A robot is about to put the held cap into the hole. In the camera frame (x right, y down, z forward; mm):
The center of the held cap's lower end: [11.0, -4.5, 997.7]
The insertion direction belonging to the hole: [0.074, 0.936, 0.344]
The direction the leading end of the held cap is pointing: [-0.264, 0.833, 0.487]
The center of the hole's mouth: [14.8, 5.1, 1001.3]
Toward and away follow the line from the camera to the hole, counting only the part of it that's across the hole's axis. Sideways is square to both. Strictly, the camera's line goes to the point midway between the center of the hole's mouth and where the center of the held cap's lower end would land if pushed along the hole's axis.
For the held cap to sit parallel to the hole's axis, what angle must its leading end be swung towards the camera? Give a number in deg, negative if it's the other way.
+11
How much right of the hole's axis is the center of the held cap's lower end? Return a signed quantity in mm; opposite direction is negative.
-3.0
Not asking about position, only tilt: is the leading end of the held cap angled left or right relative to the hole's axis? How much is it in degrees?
left, 19°
